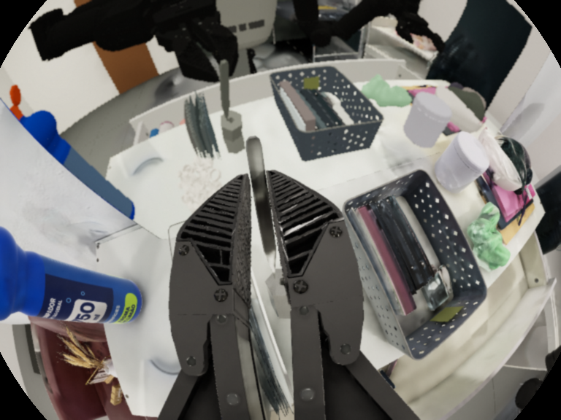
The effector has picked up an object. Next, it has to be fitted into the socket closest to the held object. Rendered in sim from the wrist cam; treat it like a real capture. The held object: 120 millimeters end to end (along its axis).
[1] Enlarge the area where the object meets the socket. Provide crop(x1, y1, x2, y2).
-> crop(220, 220, 320, 320)
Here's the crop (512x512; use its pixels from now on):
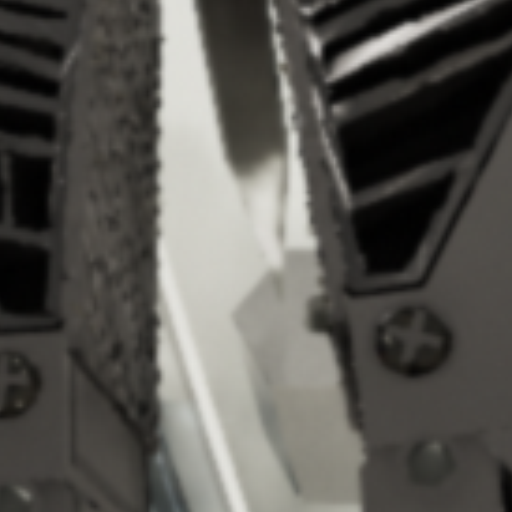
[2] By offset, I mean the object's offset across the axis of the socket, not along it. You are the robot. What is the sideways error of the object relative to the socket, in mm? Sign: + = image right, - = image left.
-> -7 mm
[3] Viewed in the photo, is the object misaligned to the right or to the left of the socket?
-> Left
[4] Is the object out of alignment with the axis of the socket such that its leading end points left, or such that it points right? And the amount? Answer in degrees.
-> Left, 1 deg
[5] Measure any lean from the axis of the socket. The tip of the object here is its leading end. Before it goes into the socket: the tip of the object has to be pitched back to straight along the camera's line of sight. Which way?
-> Toward the lens
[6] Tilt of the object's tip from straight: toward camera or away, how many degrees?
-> Away, 2°
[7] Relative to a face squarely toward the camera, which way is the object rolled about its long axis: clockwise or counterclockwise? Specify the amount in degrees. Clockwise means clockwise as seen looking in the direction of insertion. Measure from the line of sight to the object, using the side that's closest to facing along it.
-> Can't tell exactly from this view: probably between 29 deg clockwise and 0 deg. I'd look again from closer, or from another side.
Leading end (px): [280, 285]
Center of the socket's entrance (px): [328, 313]
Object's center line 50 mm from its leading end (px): [244, 75]
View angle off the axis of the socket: 35 deg
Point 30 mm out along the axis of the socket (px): [309, 203]
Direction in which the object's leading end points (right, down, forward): [0.08, 0.79, 0.61]
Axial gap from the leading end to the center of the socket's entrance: 9 mm
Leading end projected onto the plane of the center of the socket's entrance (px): [287, 316]
